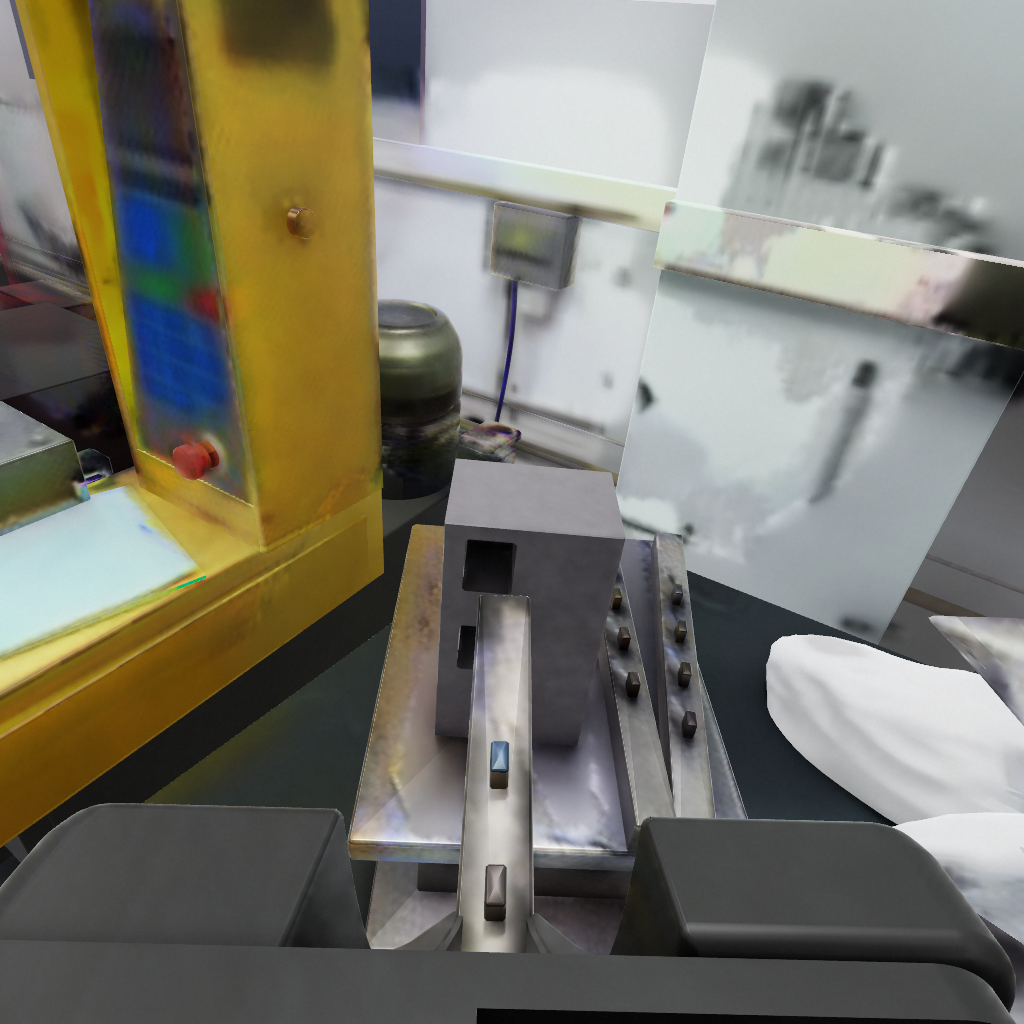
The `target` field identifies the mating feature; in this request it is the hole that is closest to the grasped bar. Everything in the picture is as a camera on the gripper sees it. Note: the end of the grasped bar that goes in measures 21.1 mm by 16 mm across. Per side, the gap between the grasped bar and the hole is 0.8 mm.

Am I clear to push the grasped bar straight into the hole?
No. Tilt the grasped bar's back end 6.1° nearer to the camera, pivoting on its leading end. Twist it 3.7° clockwise, as seen from its back end. Shift the grasped bar 6 mm to the left. Then push it straight in.
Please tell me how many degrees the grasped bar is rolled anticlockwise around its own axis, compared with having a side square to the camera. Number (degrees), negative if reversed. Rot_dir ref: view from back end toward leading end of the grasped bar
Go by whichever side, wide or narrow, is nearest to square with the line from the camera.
-0.1
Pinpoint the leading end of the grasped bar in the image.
[503, 616]
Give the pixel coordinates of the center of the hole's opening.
[488, 567]
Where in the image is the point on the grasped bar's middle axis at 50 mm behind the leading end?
[499, 761]
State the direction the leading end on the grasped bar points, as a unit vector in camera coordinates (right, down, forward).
[0.01, -0.63, 0.77]
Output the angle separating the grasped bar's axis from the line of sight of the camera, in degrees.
48.3°
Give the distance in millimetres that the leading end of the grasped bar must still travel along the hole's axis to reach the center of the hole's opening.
25 mm
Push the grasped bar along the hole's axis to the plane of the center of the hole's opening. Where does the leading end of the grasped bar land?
[505, 567]
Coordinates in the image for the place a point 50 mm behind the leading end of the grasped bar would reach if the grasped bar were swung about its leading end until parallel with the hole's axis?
[498, 749]
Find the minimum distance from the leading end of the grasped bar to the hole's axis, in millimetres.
6 mm
